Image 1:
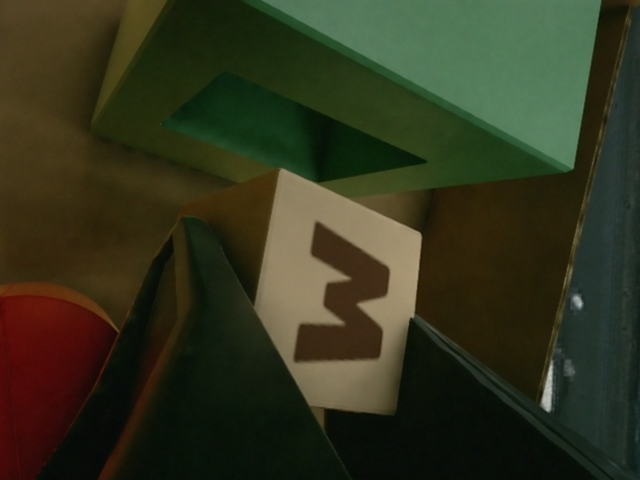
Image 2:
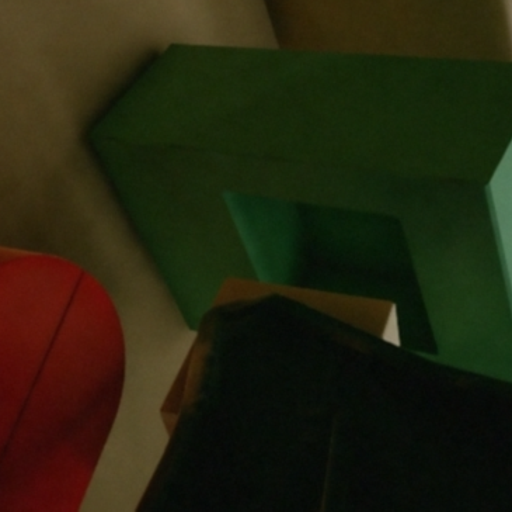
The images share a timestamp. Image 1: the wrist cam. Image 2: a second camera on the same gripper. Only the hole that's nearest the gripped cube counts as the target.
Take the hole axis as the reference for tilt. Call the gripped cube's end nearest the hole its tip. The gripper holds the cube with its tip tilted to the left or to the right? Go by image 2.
The tip is tilted to the left.
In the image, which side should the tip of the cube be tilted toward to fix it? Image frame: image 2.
Right
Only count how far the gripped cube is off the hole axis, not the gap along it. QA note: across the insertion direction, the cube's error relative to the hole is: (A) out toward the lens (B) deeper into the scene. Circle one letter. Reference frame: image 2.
B
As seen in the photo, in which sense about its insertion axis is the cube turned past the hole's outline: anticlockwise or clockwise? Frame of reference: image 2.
clockwise
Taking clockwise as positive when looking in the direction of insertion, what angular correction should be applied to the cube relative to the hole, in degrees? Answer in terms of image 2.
-8°
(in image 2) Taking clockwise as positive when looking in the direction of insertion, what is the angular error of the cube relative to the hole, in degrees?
8°
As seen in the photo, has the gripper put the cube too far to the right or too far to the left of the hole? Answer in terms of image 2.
It has put it too far to the right.
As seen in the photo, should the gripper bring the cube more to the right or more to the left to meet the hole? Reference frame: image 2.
It should bring it more to the left.
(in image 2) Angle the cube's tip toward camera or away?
toward
